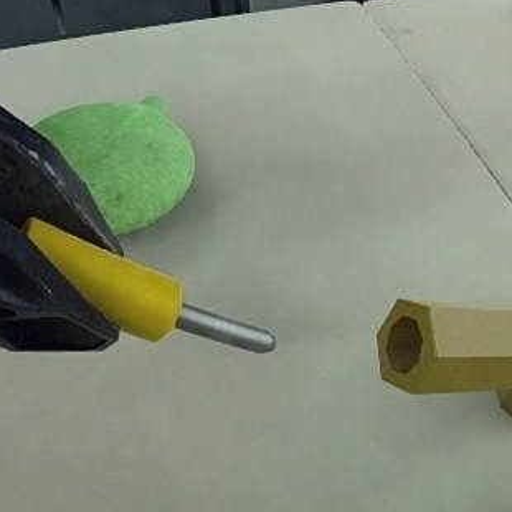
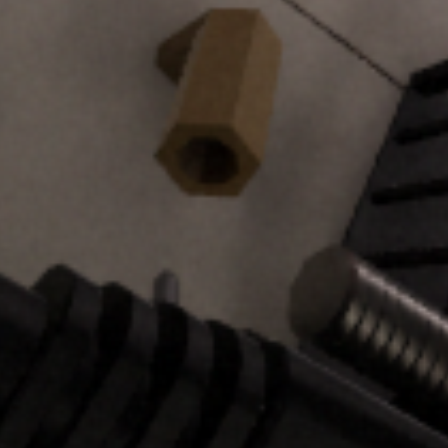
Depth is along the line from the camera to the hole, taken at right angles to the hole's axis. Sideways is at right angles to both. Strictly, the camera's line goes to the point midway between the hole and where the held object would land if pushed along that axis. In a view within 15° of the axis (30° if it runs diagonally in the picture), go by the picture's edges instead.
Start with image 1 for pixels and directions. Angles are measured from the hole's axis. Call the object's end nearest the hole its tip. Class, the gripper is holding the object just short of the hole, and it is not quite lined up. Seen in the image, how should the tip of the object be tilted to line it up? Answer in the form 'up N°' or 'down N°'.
up 8°

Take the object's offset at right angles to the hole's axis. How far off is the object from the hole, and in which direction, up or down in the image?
3 mm down

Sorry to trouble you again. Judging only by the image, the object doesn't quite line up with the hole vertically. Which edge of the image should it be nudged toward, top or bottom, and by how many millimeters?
Top, 3 mm

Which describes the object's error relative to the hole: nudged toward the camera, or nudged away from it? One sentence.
It's nudged away from the camera.

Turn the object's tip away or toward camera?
toward

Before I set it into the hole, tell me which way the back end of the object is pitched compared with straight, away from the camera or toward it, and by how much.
Toward the camera by 11°

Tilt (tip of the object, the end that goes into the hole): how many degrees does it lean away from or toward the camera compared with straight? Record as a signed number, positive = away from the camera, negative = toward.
11°
